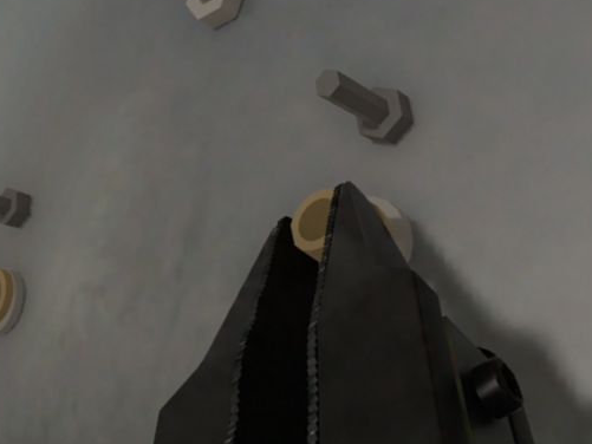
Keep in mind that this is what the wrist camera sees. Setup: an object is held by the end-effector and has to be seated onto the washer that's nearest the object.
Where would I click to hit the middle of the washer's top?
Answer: [365, 243]

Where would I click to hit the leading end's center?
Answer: [352, 245]

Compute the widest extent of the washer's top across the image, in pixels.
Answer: 95 px

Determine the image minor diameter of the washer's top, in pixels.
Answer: 78 px

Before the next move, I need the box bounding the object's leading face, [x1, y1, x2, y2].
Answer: [316, 204, 391, 288]

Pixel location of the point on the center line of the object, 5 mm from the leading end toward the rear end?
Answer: [333, 231]

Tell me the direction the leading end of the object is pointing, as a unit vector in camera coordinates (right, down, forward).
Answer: [0.61, 0.49, 0.62]

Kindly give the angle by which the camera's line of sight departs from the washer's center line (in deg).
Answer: 34°

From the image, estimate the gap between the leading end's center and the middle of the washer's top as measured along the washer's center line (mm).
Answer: 11 mm

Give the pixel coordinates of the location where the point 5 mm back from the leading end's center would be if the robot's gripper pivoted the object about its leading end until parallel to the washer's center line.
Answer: [334, 239]

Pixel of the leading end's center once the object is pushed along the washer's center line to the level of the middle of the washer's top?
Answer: [390, 257]

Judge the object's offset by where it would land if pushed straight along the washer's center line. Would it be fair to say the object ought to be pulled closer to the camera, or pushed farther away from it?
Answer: pushed

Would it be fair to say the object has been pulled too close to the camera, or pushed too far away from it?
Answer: pulled

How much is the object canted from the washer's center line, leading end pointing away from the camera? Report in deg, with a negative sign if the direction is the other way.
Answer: -8

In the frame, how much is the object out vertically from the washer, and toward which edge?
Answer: 1 mm, toward the bottom edge

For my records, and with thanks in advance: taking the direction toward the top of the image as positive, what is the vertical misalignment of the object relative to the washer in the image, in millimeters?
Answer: -1 mm

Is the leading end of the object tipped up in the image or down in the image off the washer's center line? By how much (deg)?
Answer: Down, 13°
